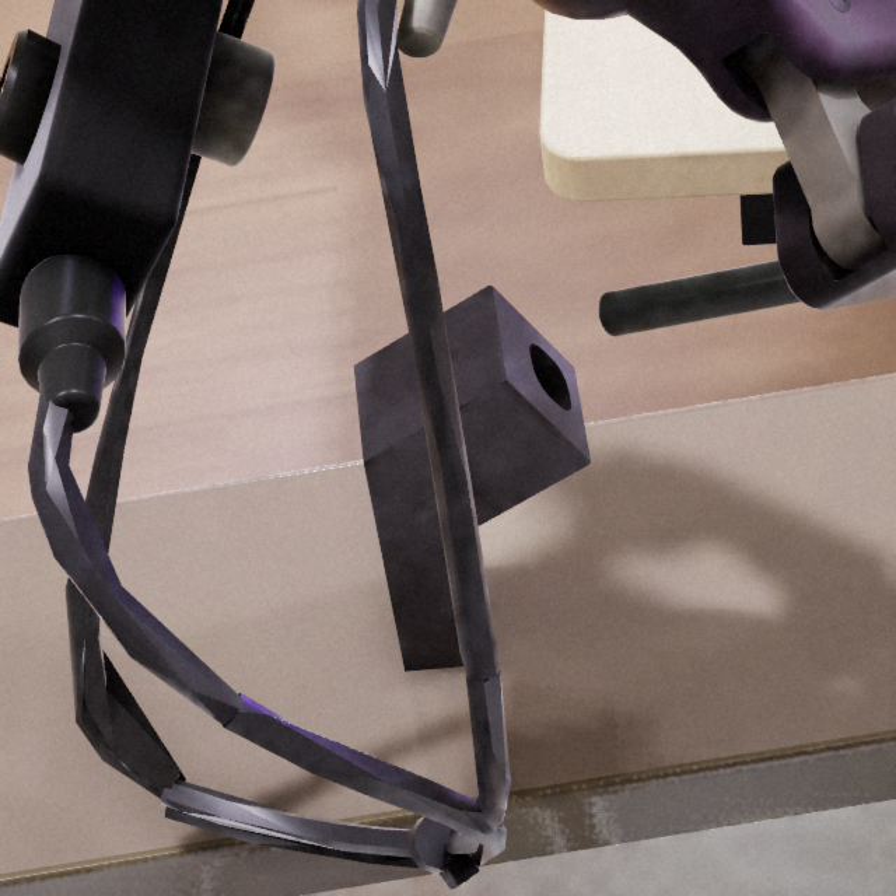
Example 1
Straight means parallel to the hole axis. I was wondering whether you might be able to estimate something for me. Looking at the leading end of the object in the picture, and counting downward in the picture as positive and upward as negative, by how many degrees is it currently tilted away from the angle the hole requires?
-18.3°

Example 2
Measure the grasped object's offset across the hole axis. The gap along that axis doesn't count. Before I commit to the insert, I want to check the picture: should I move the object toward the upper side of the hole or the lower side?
Move it toward the lower side in the picture.

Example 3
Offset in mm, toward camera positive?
-2 mm

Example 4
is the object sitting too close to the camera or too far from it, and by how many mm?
too far from the camera, 2 mm

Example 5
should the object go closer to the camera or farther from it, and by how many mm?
closer to the camera, 2 mm
